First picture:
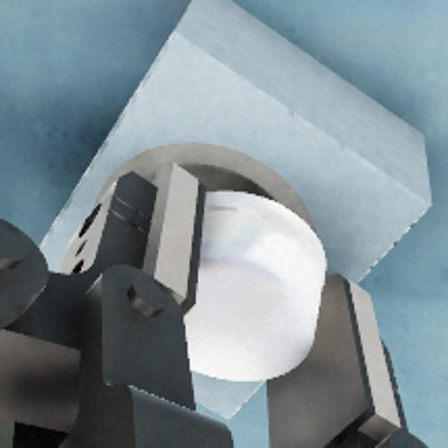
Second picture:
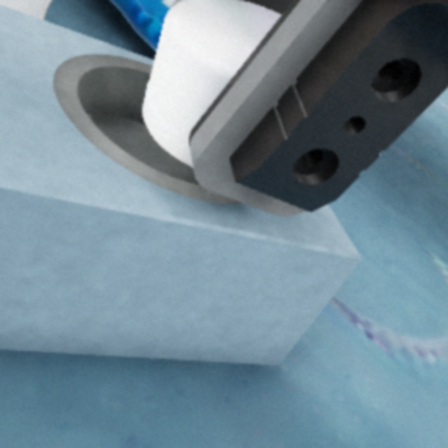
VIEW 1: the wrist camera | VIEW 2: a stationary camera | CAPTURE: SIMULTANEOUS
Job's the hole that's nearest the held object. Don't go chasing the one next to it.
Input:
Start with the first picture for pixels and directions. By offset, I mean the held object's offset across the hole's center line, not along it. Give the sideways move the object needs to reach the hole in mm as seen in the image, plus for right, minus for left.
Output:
-7.3 mm
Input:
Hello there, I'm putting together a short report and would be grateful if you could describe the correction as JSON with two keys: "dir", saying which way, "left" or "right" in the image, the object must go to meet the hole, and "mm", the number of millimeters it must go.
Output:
{"dir": "left", "mm": 7.3}
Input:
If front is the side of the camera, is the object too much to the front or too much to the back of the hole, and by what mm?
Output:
Too much to the front, 4.8 mm.
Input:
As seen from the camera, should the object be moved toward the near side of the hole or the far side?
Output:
far
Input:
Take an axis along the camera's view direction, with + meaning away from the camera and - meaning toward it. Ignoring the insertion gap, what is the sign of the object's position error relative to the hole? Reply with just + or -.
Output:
-
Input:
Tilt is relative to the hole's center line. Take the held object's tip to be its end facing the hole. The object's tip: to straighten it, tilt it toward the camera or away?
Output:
Away, by 12.4°.
